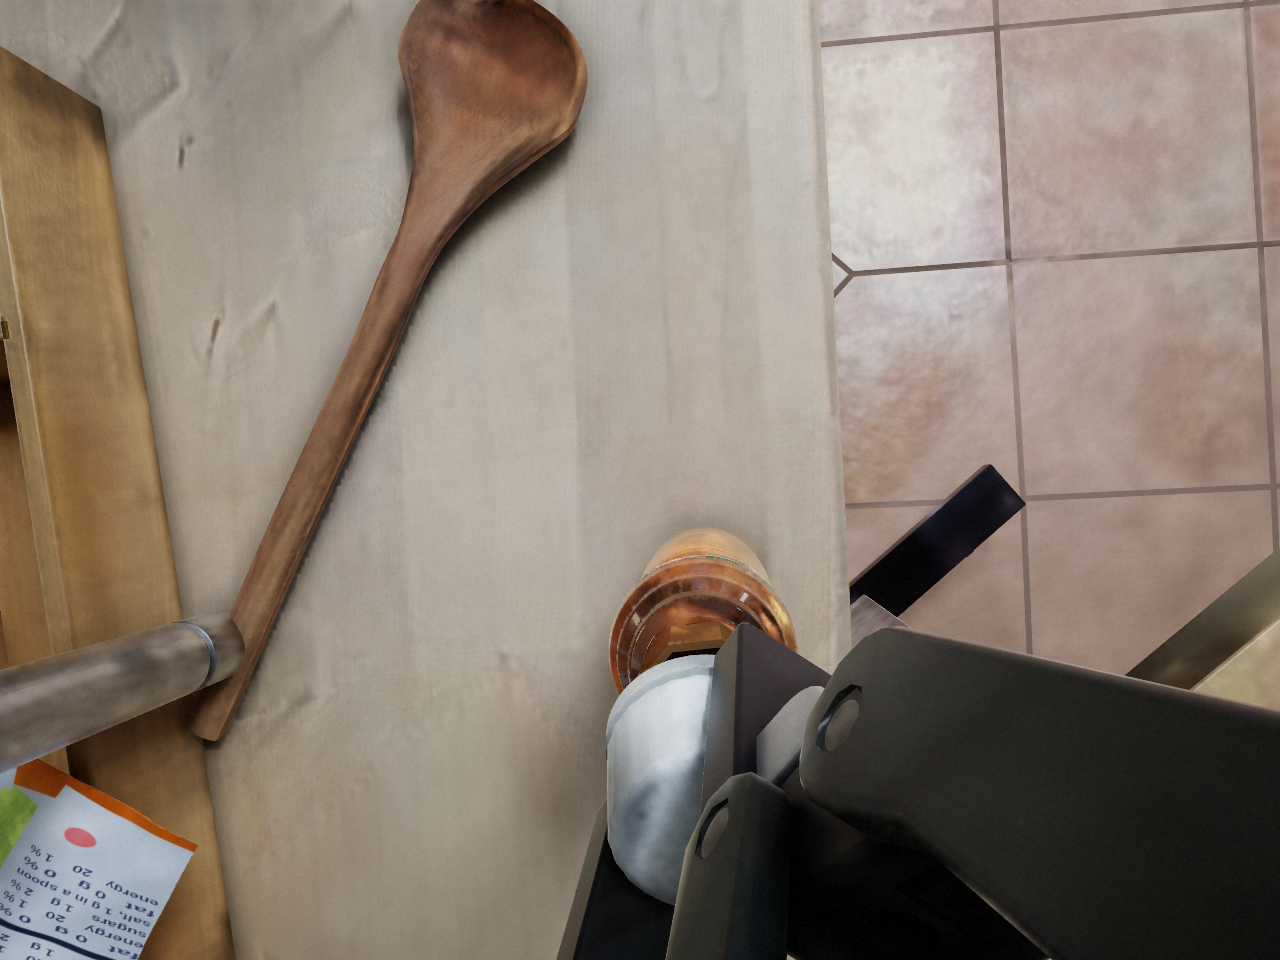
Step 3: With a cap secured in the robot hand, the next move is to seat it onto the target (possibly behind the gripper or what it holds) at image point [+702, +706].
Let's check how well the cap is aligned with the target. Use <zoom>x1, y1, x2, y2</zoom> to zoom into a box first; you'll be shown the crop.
<zoom>520, 570, 830, 880</zoom>
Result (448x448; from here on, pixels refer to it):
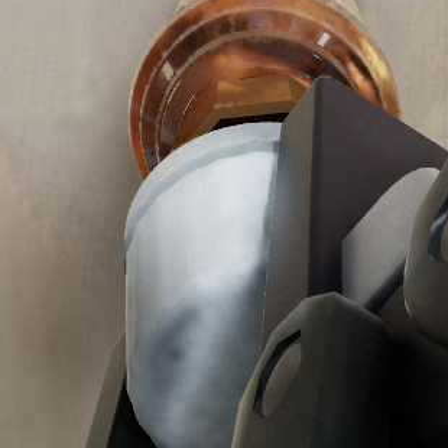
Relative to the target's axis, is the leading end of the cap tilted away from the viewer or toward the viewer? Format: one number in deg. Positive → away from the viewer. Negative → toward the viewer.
-21.0
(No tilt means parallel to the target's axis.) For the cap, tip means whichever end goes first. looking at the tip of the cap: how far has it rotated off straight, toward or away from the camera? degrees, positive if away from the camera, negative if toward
-21.0°
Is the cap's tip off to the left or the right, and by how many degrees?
The left, 3.9°
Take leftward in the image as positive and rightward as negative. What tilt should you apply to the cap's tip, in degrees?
-3.9°
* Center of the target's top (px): (263, 197)
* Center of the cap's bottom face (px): (262, 237)
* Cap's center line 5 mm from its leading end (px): (266, 270)
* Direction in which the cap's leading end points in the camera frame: [0.00, -0.36, 0.93]
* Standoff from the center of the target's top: 14.4 mm
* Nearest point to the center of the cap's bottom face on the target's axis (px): (264, 238)
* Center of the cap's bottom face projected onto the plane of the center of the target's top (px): (262, 196)
